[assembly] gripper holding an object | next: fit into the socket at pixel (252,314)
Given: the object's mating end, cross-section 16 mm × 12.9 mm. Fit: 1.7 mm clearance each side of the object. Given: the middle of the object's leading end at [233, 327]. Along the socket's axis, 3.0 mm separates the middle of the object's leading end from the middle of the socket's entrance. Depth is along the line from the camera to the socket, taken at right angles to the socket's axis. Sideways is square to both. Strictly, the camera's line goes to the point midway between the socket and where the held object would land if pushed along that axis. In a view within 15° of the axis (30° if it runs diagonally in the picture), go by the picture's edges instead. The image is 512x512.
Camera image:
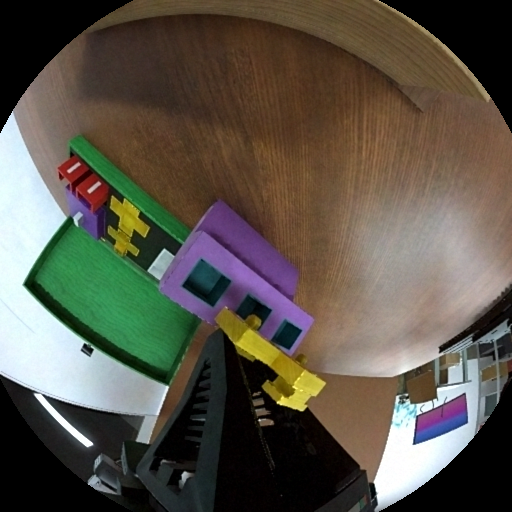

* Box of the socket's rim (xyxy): [231, 293, 272, 333]
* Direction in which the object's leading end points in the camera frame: [-0.47, -0.08, 0.88]
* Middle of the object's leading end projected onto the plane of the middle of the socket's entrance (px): [231, 325]

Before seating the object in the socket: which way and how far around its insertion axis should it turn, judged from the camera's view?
counterclockwise 6.7°

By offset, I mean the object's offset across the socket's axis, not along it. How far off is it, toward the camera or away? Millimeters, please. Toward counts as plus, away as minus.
+5.5 mm

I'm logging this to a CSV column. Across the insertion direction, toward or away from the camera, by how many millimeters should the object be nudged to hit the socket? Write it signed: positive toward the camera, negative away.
-5.5

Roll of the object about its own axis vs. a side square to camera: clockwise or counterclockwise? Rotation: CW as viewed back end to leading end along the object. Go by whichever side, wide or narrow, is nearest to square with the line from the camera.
Counterclockwise
